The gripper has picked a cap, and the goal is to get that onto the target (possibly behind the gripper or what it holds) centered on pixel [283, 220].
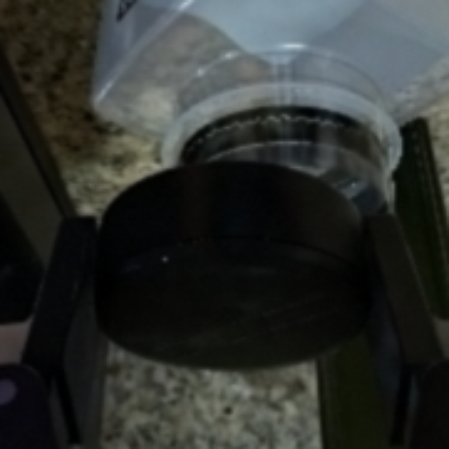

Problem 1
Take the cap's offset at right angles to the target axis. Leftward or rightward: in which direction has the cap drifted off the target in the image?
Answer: Leftward
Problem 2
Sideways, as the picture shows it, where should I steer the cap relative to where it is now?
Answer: Further right
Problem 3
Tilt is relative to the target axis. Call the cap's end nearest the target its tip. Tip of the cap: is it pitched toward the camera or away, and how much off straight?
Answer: Away, 3.6°
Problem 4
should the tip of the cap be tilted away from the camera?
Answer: no
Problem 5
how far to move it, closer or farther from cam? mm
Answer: farther, 6.9 mm
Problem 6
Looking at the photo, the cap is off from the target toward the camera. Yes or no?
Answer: Yes
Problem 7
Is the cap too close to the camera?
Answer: Yes.
